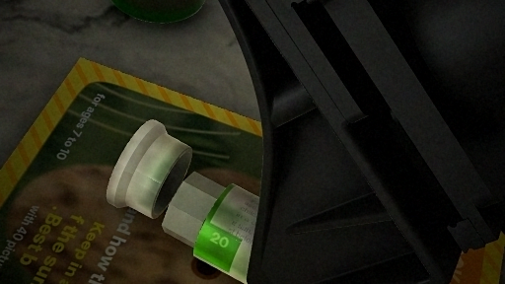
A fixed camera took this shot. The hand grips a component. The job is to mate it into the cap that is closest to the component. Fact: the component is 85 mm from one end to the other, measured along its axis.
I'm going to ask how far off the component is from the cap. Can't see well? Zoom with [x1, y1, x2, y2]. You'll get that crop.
[110, 124, 270, 284]
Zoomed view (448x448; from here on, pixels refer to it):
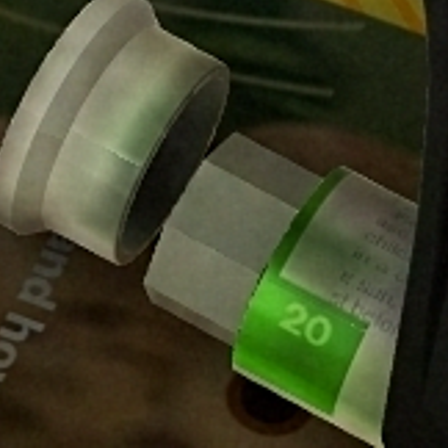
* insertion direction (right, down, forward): [-0.88, -0.46, 0.16]
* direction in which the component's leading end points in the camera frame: [-0.88, -0.45, 0.18]
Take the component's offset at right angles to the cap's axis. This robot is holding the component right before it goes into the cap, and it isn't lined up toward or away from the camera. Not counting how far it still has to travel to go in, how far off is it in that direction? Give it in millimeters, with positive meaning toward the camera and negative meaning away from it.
+3 mm
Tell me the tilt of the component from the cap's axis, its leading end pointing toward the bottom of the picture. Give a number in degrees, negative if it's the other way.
0
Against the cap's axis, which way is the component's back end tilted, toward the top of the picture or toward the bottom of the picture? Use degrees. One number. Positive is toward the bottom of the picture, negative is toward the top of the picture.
0
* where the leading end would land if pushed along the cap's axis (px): [151, 194]
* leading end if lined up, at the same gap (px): [214, 186]
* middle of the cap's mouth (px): [174, 165]
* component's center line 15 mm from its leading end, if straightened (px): [296, 273]
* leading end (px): [192, 216]
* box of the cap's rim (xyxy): [121, 76, 224, 252]
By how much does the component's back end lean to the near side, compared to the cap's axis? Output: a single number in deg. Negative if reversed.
1
